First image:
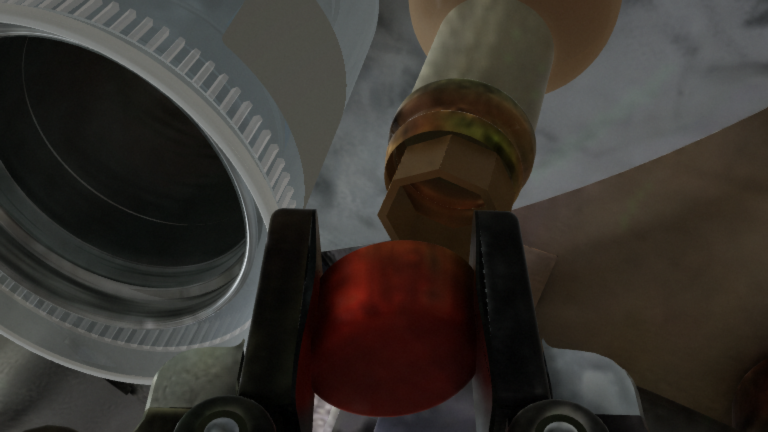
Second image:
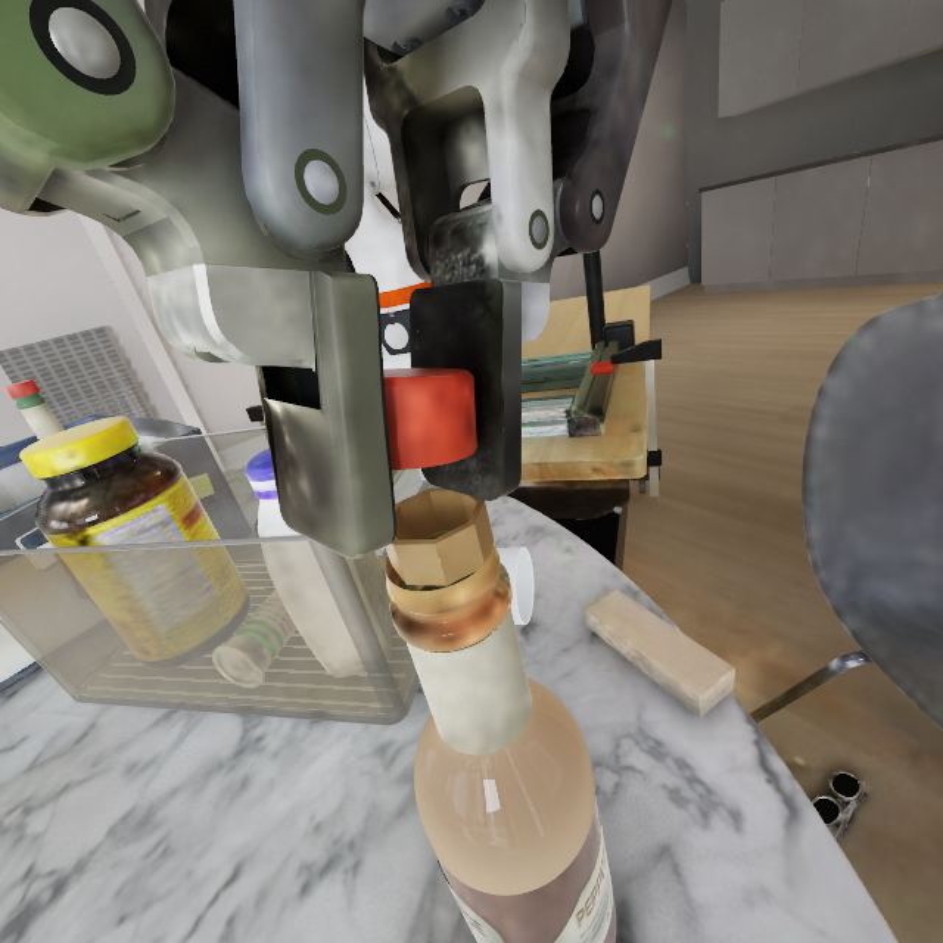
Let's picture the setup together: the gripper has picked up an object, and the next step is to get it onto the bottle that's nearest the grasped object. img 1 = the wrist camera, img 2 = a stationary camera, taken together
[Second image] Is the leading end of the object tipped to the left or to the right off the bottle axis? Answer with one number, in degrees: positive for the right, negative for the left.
-13
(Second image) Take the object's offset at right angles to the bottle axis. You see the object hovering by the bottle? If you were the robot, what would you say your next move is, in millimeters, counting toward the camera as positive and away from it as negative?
-4.7 mm
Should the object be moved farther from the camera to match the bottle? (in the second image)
Yes
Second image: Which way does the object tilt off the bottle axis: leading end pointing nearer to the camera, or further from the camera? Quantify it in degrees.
9° nearer
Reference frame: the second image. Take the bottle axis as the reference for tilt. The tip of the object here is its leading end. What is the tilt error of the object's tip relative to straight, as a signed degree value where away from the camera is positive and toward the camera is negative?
-9°
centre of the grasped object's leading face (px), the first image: [395, 299]
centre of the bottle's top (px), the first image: [441, 222]
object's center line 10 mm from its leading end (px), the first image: [396, 349]
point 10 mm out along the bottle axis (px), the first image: [427, 262]
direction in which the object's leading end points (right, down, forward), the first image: [-0.01, -0.64, 0.77]
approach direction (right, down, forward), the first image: [0.26, -0.61, 0.75]
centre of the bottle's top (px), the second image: [431, 513]
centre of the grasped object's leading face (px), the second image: [407, 450]
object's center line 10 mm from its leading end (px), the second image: [403, 391]
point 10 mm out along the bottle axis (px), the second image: [418, 468]
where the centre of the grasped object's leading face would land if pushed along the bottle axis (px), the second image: [429, 526]
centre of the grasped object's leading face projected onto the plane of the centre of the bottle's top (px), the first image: [418, 233]
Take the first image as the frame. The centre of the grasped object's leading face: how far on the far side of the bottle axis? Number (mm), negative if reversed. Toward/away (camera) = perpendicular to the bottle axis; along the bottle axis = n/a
3.9
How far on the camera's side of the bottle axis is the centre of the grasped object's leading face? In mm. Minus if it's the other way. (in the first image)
-3.9
